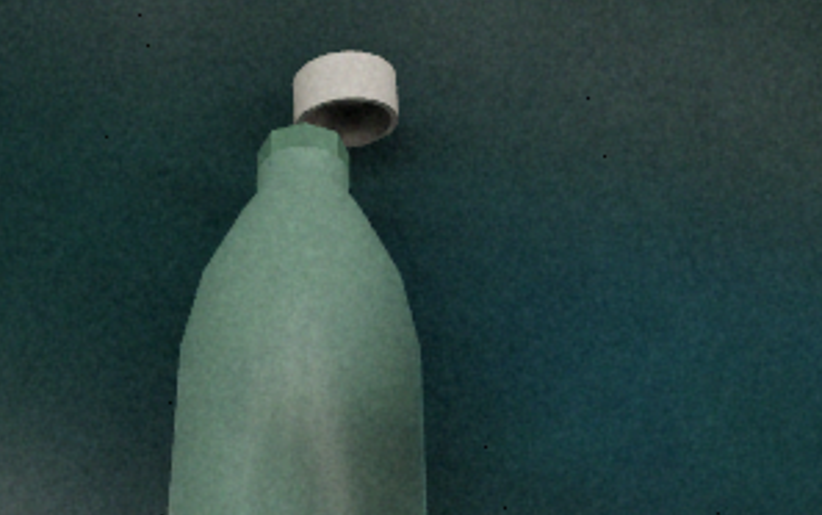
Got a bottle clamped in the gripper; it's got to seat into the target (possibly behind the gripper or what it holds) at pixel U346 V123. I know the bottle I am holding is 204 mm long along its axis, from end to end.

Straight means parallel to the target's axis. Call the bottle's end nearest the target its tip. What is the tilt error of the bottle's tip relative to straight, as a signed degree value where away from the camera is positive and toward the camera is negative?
+13°
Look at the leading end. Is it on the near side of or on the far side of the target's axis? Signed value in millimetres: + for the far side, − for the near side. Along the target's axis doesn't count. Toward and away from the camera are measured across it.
-16.0
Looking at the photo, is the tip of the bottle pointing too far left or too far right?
It's pointing too far right.
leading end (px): (303, 153)
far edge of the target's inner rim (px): (346, 144)
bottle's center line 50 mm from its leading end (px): (300, 310)
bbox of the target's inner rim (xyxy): [301, 101, 391, 144]
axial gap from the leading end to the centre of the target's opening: 16.1 mm
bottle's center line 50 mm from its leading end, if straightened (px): (311, 327)
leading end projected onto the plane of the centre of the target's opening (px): (300, 99)
